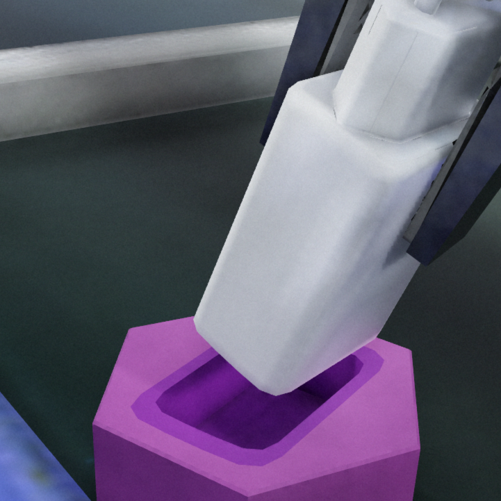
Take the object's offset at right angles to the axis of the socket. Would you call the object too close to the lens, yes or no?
Yes
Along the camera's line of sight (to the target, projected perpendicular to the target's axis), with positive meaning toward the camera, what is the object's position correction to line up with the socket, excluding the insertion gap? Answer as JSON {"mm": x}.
{"mm": -3.9}
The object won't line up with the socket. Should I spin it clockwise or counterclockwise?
Spin it 5° counterclockwise.
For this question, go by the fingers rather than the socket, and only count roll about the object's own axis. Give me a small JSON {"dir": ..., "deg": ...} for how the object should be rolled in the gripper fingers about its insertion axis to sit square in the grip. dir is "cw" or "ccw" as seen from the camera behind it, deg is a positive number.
{"dir": "ccw", "deg": 5}
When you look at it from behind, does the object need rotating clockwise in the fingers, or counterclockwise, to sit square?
counterclockwise
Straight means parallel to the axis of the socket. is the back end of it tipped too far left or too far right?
right
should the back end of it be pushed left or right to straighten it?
left
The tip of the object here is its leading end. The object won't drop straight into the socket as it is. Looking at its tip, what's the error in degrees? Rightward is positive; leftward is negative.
-18°
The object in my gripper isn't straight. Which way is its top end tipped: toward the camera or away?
Toward the camera.
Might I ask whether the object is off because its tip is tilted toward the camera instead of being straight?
No
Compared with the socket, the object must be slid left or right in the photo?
Left
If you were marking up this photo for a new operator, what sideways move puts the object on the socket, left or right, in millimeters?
Left, 4.7 mm
